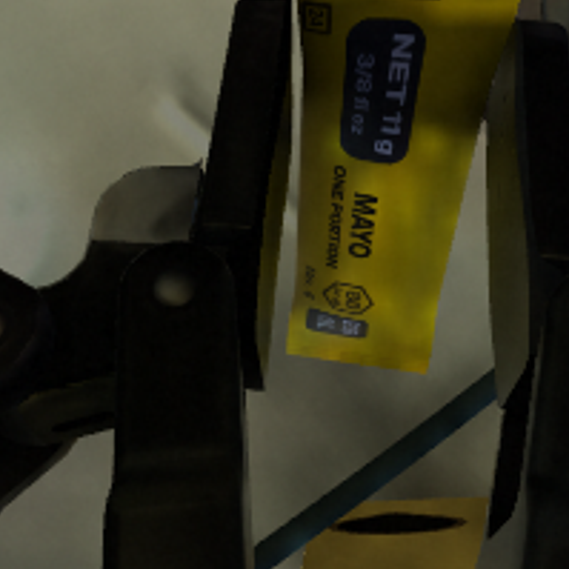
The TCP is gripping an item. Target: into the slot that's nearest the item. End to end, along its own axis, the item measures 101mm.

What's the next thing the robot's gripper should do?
Swing the item's back end 15° left and 19° away from the camera, pivoting on its leading end. Move the item 6.3 mm left and 3.1 mm away from the camera. Then slide it straight in.

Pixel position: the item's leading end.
(356,363)

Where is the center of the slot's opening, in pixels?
(396,523)

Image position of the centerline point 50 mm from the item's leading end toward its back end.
(377,212)

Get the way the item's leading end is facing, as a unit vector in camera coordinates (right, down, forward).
[-0.08, 0.67, 0.74]

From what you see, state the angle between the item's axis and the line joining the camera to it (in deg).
30°

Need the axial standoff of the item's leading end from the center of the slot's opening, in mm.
57.4 mm

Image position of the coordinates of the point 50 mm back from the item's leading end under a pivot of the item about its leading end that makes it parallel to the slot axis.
(276,176)

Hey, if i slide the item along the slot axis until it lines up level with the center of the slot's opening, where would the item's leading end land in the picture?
(424,521)
